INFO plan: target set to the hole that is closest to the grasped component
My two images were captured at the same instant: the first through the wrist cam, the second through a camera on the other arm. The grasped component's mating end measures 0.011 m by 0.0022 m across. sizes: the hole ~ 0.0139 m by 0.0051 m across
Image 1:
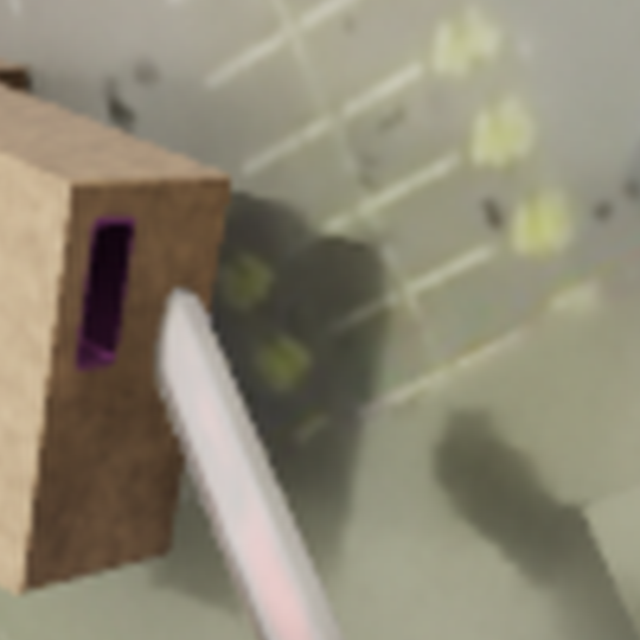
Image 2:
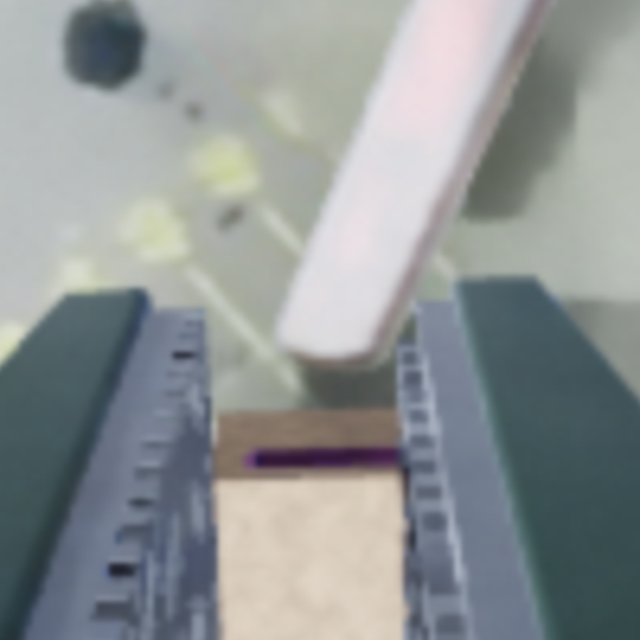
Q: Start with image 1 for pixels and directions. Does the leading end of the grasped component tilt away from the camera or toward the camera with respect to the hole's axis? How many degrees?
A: away, 16 degrees
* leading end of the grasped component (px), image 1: (169, 321)
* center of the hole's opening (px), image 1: (105, 293)
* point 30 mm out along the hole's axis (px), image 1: (330, 399)
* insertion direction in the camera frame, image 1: [-0.74, -0.44, 0.50]
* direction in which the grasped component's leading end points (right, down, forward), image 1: [-0.31, -0.77, 0.56]
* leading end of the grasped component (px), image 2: (322, 364)
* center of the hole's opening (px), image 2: (328, 457)
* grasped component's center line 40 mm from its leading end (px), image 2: (473, 20)
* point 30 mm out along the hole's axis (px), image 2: (317, 144)
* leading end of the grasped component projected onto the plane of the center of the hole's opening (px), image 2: (325, 457)
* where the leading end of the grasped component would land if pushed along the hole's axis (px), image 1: (104, 291)
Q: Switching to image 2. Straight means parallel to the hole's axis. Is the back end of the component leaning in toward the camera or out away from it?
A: toward
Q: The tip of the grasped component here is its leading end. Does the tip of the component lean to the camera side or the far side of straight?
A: It leans to the far side, by 26°.
